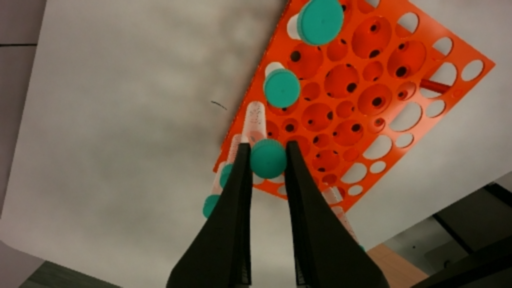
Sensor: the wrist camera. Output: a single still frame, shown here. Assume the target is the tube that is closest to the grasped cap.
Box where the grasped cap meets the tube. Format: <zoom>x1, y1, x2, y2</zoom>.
<zoom>220, 90, 320, 190</zoom>
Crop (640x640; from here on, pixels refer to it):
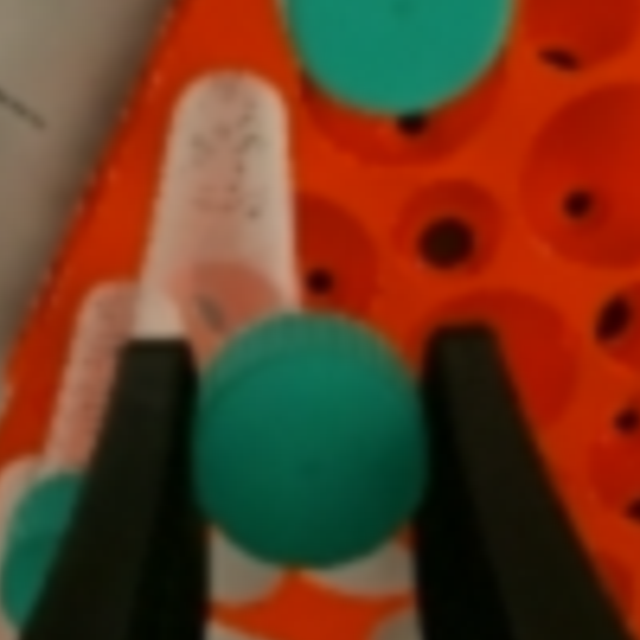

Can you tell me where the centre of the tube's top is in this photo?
(216, 329)

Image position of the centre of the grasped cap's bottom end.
(306, 420)

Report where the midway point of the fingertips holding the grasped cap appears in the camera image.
(306, 380)

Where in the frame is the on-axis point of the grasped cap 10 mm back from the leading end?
(308, 464)

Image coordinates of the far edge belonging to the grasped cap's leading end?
(305, 525)

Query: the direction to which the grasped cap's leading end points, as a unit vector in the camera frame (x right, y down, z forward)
[0.05, -0.31, 0.95]

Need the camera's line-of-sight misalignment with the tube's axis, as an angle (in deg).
28°

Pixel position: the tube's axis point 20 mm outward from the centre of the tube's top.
(209, 437)

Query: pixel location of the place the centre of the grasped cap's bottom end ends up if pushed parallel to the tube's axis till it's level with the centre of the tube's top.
(301, 345)

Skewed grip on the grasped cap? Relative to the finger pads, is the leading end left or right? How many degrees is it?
0°

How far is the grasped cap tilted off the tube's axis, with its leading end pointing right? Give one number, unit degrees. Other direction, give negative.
1

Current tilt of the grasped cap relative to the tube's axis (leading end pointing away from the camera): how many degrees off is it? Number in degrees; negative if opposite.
11

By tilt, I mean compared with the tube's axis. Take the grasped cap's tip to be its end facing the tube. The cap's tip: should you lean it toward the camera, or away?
toward
